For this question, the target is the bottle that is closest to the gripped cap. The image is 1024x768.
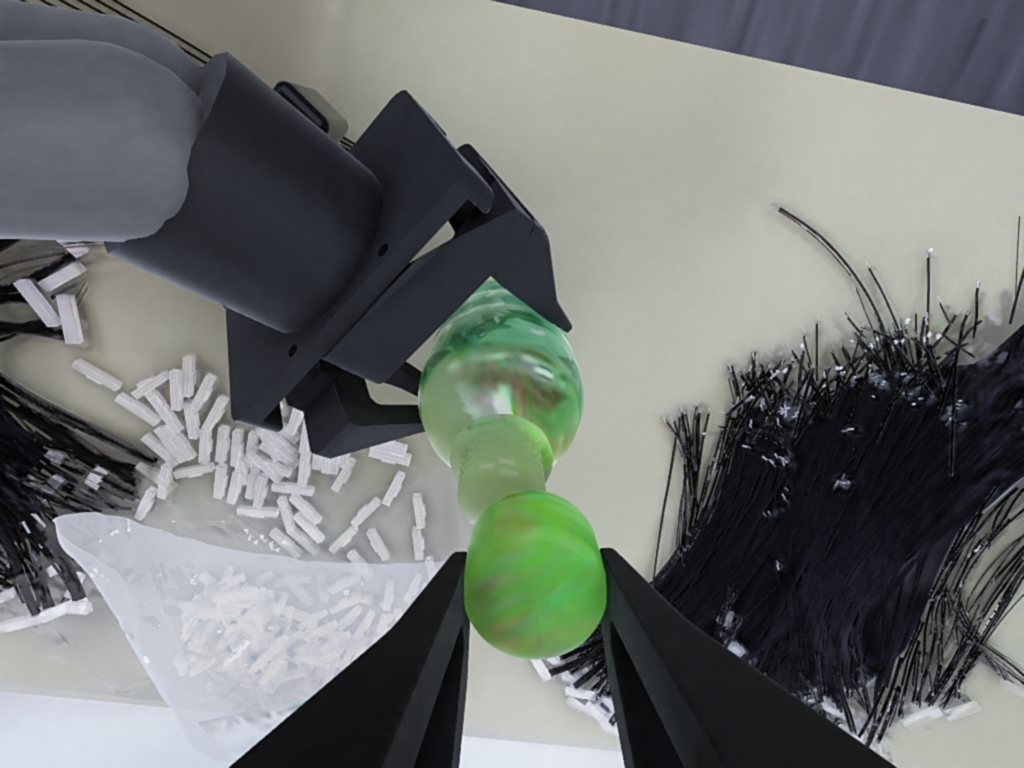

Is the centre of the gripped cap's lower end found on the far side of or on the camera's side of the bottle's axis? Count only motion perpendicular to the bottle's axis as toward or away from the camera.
Far side

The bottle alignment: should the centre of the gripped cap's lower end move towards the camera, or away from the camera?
Towards

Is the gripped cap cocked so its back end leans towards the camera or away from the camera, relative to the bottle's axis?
Towards

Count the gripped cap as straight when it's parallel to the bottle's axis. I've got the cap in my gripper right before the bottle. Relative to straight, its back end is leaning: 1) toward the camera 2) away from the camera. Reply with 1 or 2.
1
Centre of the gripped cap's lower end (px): [532, 549]
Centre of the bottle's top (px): [501, 495]
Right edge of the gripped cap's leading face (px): [595, 547]
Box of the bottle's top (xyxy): [457, 457, 546, 531]
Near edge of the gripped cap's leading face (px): [531, 488]
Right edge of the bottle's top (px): [546, 494]
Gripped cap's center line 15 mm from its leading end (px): [534, 585]
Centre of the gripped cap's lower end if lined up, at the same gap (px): [501, 547]
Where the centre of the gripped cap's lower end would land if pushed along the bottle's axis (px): [528, 497]
